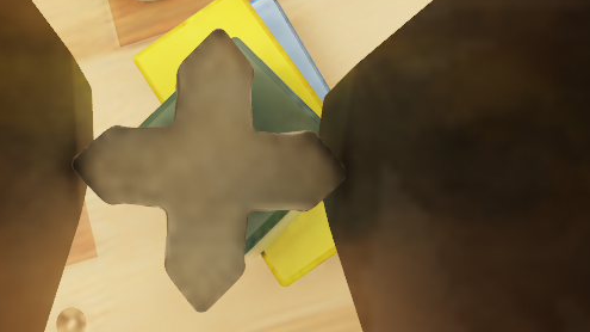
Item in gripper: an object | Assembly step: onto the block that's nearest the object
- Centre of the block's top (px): (230, 147)
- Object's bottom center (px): (201, 162)
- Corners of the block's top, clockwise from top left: (114, 146), (234, 31), (354, 148), (226, 272)
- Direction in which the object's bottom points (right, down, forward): [-0.02, 0.10, 0.99]
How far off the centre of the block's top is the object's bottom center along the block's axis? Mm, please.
Hard to tell from nearly end-on: about 8 to 21 mm. A side view would help.
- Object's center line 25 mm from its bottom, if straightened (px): (170, 139)
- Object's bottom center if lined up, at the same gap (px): (221, 136)
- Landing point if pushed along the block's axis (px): (212, 171)
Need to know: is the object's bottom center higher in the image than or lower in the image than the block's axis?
Lower
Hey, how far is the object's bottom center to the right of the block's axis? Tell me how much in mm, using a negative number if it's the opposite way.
-3.1
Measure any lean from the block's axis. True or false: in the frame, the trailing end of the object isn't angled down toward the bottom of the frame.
False
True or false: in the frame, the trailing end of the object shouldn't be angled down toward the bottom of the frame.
True
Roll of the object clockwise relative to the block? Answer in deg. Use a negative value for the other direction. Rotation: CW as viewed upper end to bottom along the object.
1
